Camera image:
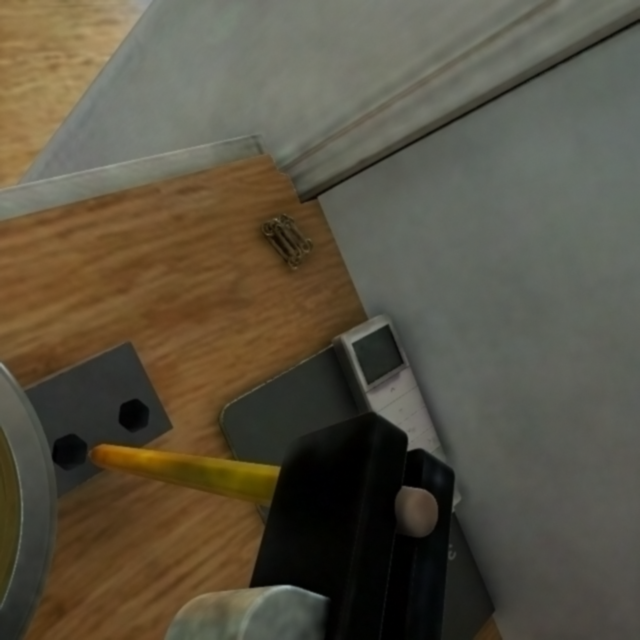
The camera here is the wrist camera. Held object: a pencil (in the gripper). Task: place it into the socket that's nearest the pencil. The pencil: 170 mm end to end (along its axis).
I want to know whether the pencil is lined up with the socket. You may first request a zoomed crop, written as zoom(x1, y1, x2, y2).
zoom(40, 410, 140, 510)
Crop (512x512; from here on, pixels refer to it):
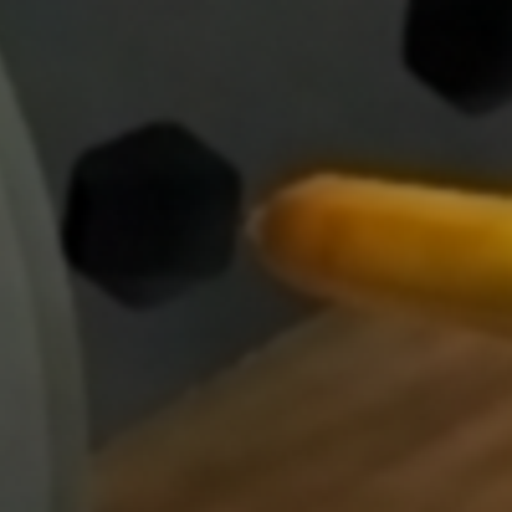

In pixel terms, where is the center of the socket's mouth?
(153, 214)

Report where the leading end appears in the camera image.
(244, 220)

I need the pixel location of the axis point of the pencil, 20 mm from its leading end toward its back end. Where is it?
(330, 235)

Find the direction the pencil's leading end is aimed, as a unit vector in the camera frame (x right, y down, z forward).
[-0.57, 0.12, 0.81]

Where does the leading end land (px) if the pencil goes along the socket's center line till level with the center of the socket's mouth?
(197, 224)

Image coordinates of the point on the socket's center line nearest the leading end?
(198, 211)

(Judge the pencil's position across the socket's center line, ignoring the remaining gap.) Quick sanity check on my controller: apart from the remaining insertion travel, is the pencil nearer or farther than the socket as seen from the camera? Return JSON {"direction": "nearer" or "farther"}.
{"direction": "farther"}

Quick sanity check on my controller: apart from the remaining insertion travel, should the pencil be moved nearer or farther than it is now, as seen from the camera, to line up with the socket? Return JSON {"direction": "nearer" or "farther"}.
{"direction": "nearer"}

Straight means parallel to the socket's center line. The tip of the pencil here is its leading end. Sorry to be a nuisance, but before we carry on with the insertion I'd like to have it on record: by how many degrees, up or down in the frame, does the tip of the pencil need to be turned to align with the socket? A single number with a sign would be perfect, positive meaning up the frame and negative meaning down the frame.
-4°

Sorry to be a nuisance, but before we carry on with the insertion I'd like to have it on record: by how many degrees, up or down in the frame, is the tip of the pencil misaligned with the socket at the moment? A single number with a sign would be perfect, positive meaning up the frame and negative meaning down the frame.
+4°

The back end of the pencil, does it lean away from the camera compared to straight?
No

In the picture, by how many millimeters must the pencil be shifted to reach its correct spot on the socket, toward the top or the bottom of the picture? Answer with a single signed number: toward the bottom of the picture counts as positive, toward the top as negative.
-0.9 mm

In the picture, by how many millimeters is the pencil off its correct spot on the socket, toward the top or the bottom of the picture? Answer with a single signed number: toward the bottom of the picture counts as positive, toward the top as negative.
+0.9 mm

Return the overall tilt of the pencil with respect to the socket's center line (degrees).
6
